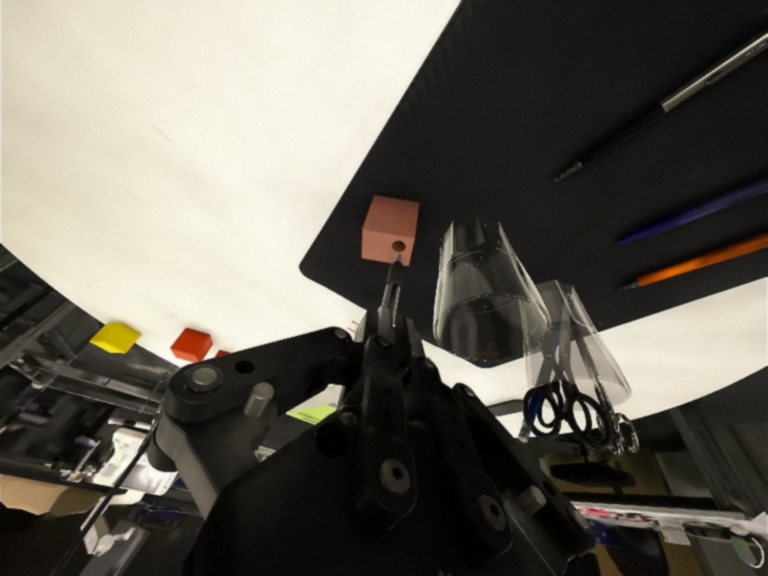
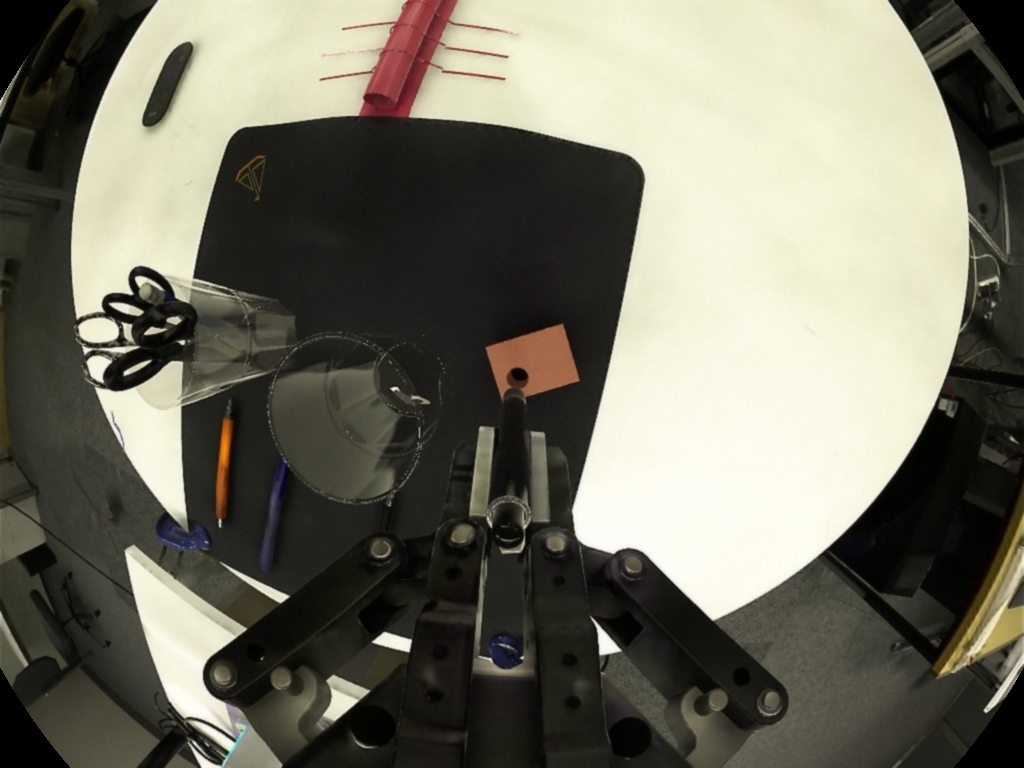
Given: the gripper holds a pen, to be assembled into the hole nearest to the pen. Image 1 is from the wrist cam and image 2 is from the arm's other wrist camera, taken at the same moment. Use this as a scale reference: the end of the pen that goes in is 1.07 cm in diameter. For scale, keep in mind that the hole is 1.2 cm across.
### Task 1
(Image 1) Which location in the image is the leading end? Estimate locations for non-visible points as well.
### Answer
(399, 254)
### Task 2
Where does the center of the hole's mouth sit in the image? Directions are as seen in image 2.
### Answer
(517, 378)
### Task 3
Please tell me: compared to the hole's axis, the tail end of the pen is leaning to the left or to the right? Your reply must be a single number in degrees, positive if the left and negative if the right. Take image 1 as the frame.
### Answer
+1
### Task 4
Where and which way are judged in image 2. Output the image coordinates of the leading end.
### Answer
(514, 389)
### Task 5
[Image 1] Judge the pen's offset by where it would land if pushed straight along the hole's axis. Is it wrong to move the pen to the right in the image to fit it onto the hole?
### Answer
Yes
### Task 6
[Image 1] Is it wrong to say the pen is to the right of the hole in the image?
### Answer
No
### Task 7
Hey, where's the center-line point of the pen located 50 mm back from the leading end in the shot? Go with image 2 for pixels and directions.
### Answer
(513, 417)
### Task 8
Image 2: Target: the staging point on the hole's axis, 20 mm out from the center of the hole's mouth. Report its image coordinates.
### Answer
(515, 382)
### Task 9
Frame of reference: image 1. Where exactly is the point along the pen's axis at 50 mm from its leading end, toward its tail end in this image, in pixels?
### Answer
(390, 298)
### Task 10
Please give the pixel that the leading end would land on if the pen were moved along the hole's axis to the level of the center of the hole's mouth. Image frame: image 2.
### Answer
(516, 385)
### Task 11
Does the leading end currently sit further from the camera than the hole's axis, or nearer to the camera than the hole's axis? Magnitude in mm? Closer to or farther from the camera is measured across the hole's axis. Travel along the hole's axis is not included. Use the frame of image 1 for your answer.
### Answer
Nearer, 4 mm
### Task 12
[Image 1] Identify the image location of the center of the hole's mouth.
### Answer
(398, 246)
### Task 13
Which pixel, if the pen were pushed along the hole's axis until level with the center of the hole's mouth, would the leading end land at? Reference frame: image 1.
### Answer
(401, 243)
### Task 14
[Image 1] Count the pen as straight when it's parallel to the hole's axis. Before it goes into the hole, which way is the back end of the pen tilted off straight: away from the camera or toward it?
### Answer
The back end is tilted 5° toward the camera.
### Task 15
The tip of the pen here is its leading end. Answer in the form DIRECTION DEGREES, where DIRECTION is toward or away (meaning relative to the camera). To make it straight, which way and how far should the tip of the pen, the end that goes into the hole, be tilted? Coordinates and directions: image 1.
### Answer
toward 5
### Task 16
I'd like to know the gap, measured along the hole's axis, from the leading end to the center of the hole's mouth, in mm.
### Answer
14 mm
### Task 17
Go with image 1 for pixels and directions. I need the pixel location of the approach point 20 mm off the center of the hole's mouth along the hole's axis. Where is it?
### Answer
(395, 262)
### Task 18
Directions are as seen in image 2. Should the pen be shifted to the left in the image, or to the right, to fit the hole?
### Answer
It should be shifted to the right.
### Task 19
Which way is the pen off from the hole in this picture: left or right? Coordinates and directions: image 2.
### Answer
left
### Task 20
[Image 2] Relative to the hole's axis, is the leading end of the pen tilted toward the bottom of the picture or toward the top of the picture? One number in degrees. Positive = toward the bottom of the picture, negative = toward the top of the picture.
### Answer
-5
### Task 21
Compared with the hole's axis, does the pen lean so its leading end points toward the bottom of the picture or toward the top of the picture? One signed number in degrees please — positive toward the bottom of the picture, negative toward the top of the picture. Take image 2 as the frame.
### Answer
-5
